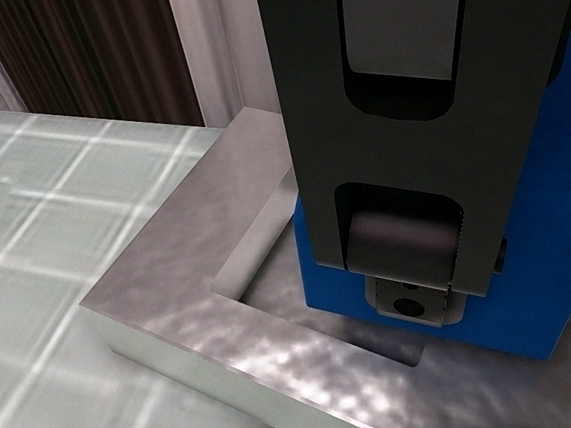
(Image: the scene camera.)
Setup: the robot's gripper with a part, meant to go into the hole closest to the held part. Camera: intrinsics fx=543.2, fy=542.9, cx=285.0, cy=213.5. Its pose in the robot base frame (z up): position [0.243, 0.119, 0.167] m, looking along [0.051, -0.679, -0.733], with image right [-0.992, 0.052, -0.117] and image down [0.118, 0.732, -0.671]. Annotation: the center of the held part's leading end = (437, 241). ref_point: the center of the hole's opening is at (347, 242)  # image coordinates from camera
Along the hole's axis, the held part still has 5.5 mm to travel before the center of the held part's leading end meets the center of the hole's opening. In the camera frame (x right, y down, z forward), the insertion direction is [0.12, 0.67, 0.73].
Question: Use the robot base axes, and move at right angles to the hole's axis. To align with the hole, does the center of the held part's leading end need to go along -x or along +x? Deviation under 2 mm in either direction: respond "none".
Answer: +x

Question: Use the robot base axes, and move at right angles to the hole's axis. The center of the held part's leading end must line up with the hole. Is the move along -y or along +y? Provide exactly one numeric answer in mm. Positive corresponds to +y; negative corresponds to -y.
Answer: -8

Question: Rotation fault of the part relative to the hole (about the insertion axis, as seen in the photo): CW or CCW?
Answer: CCW

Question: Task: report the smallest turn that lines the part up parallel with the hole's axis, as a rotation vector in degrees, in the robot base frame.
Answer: [0, 0, 0]

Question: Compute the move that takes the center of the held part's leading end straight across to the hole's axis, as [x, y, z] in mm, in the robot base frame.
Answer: [26.1, -8.1, 0.0]

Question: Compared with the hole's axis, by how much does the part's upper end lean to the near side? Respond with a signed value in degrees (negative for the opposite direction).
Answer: 0

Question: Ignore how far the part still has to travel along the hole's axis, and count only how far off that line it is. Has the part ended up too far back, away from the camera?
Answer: No

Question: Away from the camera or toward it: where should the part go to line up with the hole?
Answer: Away from it

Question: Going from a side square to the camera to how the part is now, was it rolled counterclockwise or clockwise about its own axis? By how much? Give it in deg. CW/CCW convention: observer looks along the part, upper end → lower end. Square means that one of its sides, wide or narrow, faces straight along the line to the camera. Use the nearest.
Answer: 3 deg clockwise

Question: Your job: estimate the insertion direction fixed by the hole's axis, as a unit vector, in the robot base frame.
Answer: [0.00, 0.00, -1.00]
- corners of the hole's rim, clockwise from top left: (299, 154), (478, 198), (416, 368), (206, 289)
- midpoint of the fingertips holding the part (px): (437, 198)
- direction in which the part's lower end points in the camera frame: [0.12, 0.67, 0.73]
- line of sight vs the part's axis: 40 deg
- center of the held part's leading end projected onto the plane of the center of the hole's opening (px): (435, 252)
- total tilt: 0 deg
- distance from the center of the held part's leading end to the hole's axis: 27 mm
